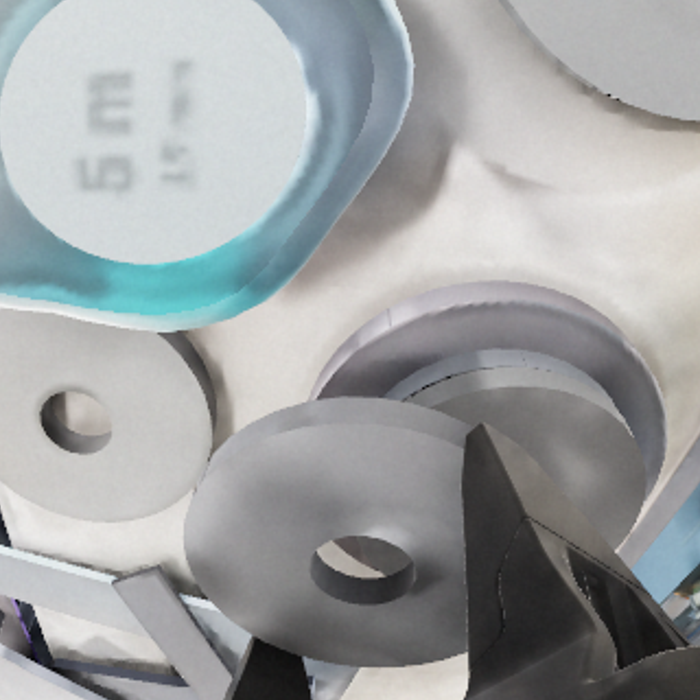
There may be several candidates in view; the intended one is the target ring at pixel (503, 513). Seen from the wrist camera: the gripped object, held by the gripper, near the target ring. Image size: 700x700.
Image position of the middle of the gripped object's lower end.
(365, 545)

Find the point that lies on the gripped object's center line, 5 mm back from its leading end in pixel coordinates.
(363, 563)

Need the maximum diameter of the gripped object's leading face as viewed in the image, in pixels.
351 px

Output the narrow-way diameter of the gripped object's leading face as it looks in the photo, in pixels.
243 px

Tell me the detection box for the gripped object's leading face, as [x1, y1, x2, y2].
[193, 398, 542, 642]

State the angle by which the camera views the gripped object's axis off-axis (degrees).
48 degrees

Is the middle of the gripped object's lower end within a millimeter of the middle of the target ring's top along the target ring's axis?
no

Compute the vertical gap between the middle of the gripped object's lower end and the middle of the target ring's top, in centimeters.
1.83 cm

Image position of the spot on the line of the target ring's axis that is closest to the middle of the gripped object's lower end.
(515, 570)

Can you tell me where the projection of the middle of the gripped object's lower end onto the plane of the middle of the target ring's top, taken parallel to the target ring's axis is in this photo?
(364, 486)

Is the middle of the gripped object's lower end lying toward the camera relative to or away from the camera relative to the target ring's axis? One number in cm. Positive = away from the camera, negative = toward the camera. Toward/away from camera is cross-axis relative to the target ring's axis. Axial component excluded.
-1.45

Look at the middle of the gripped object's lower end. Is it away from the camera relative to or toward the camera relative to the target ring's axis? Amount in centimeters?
toward, 1.45 cm

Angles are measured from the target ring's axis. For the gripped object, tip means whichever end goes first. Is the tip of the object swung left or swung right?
It's swung right.
